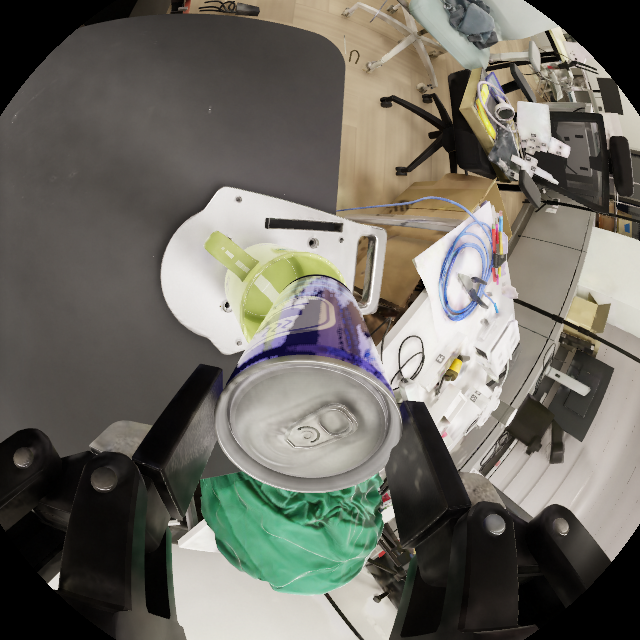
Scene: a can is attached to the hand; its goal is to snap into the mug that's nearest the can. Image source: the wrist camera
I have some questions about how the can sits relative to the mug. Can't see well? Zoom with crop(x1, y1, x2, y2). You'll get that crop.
crop(160, 110, 550, 500)
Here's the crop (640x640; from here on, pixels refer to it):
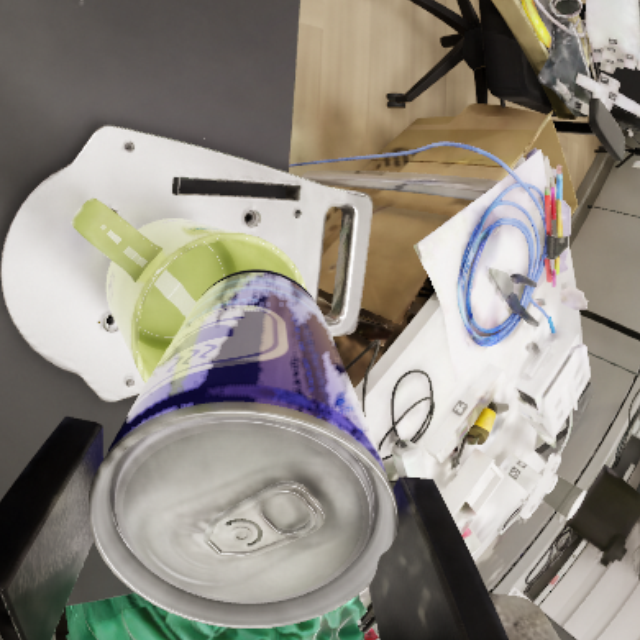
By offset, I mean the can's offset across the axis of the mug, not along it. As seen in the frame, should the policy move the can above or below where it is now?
Below
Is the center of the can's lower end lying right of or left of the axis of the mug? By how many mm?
0 mm
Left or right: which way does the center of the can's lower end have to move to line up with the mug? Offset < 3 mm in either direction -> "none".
none
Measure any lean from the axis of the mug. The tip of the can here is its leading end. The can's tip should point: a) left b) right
a
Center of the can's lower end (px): (256, 336)
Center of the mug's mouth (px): (228, 330)
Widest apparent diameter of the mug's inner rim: 181 px
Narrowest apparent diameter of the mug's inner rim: 158 px
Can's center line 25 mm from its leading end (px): (254, 361)
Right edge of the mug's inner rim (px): (306, 317)
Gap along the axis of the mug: 27 mm
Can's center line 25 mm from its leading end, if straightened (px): (289, 361)
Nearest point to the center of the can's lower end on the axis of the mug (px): (255, 353)
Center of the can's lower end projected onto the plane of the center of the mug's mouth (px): (228, 316)
